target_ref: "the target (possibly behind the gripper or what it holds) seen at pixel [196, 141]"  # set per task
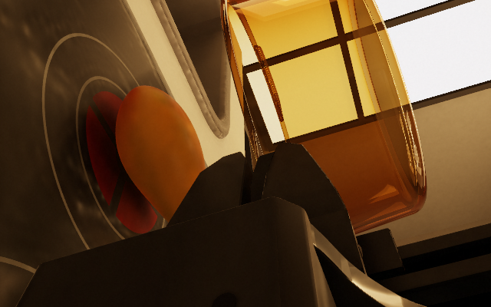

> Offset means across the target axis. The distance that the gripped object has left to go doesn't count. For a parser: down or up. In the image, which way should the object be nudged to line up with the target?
up

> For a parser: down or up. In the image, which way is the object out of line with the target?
down
